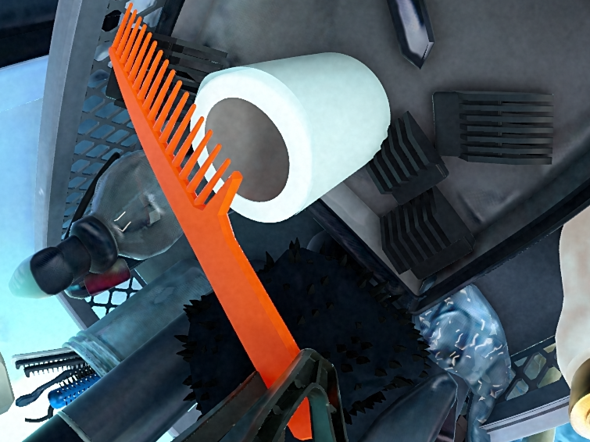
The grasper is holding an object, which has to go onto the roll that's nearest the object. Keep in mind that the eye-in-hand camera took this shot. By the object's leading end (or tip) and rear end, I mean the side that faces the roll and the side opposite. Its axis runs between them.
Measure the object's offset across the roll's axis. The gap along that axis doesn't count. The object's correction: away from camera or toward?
Away from the camera.

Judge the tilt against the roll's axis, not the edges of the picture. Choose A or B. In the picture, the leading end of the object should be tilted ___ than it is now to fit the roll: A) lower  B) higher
B

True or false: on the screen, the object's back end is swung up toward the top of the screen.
True

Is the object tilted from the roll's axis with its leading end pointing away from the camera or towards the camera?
Towards

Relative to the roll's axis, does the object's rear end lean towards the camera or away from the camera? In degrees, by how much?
4° away
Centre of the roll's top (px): (241, 152)
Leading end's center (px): (203, 185)
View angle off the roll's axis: 44°
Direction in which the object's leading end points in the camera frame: [0.73, -0.20, 0.66]
